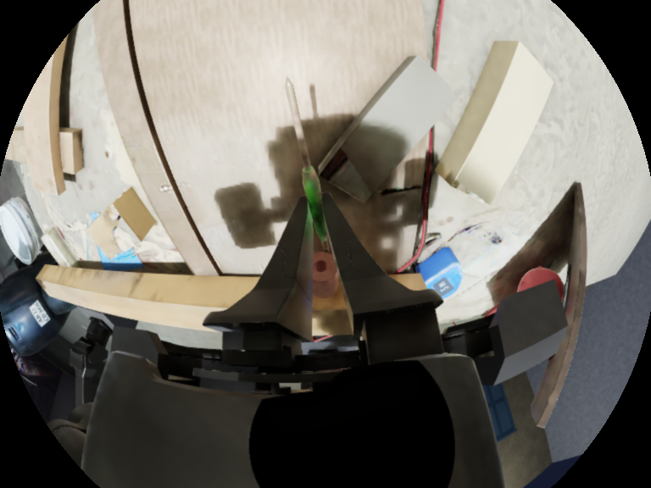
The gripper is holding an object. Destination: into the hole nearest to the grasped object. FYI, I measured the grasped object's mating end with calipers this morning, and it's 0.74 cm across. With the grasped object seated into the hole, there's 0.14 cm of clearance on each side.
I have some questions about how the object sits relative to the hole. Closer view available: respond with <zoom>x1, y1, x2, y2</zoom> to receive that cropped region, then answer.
<zoom>290, 190, 390, 290</zoom>
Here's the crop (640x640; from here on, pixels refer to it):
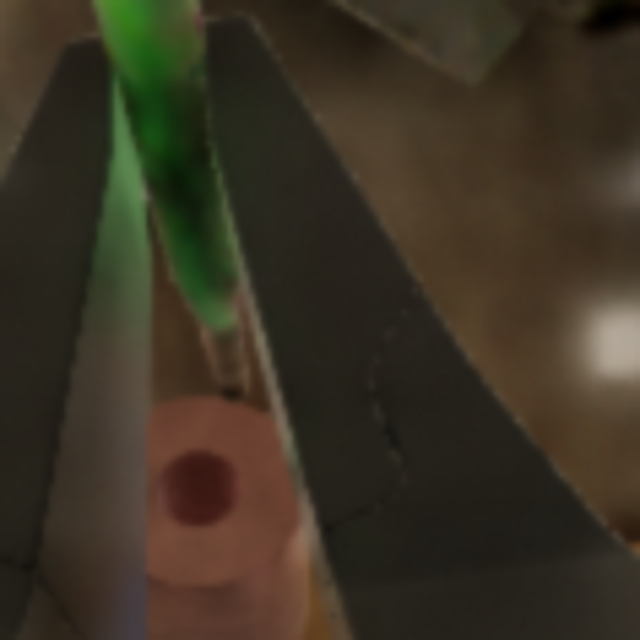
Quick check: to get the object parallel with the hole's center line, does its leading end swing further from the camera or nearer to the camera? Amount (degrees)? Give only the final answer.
further, 1°
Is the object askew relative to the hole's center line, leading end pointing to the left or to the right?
right
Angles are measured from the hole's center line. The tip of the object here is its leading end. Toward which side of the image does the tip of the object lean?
Right
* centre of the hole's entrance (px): (198, 488)
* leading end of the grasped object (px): (234, 390)
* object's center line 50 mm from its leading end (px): (160, 65)
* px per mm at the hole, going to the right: 8.3
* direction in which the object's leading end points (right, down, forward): [0.12, 0.55, 0.83]
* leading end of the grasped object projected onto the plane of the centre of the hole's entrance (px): (241, 484)
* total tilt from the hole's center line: 5°
